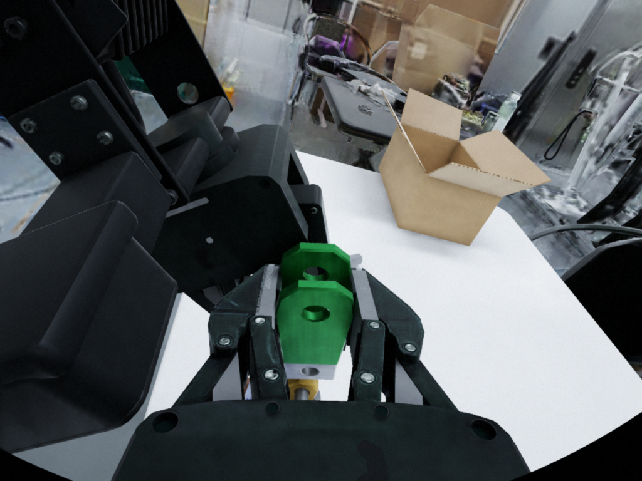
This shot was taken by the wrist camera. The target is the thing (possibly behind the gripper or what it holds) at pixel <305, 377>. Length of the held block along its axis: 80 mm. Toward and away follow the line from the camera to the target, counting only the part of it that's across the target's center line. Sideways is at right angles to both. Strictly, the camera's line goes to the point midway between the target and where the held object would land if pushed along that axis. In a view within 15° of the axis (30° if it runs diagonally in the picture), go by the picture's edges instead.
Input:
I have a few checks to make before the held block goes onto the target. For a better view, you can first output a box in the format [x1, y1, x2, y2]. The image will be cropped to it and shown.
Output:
[260, 300, 360, 400]
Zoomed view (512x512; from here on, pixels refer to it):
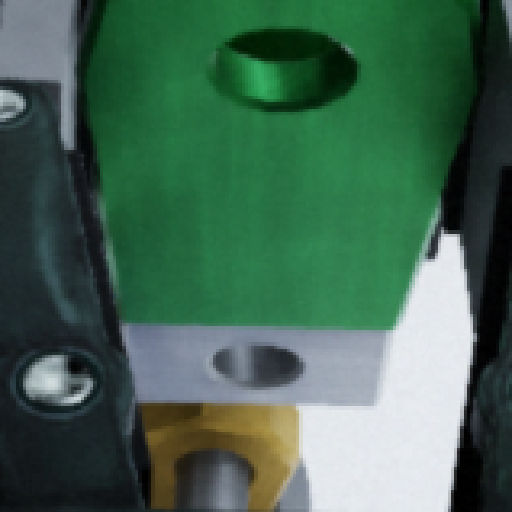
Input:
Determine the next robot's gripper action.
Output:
Swing the held block's top 10° to the right and 15° away from the viewer, pivoting on its bottom. Shift the held block 1.9 mm to the right and 2.6 mm away from the viewer. Then push it straight on.
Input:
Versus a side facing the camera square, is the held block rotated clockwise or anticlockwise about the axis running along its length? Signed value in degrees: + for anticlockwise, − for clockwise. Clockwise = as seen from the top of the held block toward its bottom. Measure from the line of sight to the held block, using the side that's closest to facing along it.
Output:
4
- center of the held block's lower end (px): (252,317)
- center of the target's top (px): (234,395)
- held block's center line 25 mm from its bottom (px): (262,193)
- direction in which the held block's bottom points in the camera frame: [-0.06, 0.69, 0.72]
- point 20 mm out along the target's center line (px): (290,283)
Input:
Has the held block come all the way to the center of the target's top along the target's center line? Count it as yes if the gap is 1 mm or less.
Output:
no
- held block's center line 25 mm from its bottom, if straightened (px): (328,162)
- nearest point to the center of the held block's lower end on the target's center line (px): (277,308)
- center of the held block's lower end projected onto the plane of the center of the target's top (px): (209,405)
